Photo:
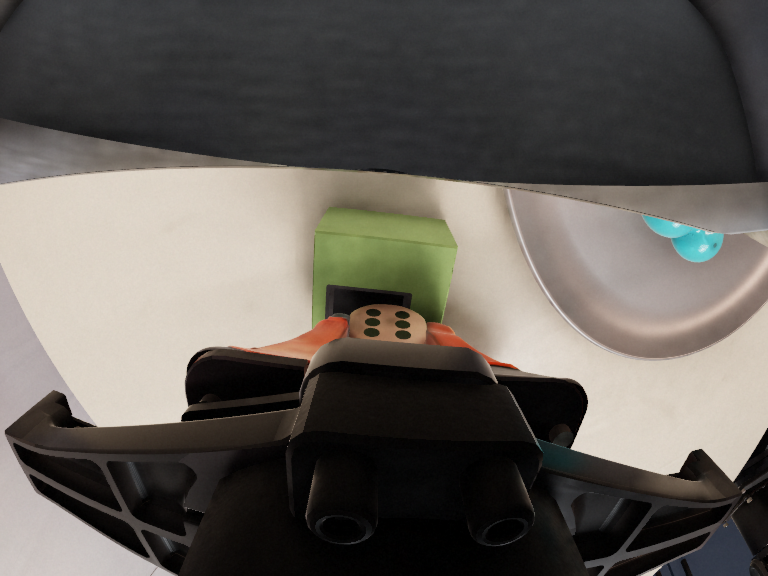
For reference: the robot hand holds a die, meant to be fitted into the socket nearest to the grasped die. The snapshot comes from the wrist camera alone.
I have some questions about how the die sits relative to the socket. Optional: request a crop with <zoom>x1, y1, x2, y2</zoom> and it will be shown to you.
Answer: <zoom>320, 240, 510, 430</zoom>
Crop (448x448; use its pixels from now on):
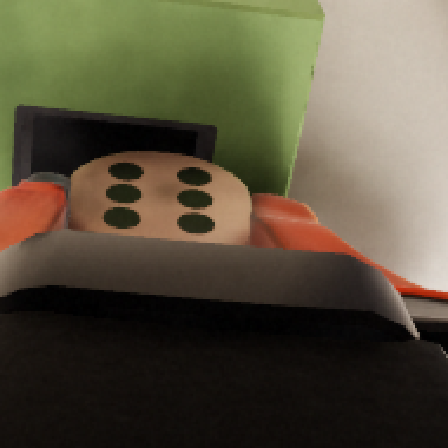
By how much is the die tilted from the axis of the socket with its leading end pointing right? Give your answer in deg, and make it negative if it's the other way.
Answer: 1
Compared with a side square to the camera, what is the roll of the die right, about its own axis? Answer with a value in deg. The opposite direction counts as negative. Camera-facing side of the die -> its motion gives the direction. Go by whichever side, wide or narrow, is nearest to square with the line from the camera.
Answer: 3
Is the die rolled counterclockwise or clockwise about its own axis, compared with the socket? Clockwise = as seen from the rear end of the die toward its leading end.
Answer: Counterclockwise
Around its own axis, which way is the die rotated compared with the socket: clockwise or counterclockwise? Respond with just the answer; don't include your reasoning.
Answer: Counterclockwise
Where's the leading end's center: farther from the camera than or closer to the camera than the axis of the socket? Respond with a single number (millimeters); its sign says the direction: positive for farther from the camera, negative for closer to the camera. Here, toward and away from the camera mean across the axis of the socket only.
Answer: 3.1
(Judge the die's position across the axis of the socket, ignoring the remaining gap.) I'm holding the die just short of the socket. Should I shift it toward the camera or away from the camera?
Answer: I should shift it toward the camera.
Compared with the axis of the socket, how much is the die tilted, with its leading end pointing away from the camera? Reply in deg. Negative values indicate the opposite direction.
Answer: -1
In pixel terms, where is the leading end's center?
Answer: (154, 223)
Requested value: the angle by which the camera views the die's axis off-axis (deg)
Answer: 35°
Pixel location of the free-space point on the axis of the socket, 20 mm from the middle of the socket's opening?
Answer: (100, 276)
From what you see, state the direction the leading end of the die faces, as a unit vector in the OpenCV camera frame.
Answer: [0.02, -0.46, 0.89]
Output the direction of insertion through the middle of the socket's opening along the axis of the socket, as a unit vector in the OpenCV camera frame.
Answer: [0.01, -0.45, 0.89]
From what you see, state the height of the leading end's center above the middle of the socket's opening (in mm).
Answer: 0.4 mm
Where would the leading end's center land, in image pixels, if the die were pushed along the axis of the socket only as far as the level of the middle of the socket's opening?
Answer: (154, 221)
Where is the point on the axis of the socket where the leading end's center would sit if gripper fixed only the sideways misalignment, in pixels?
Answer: (107, 205)
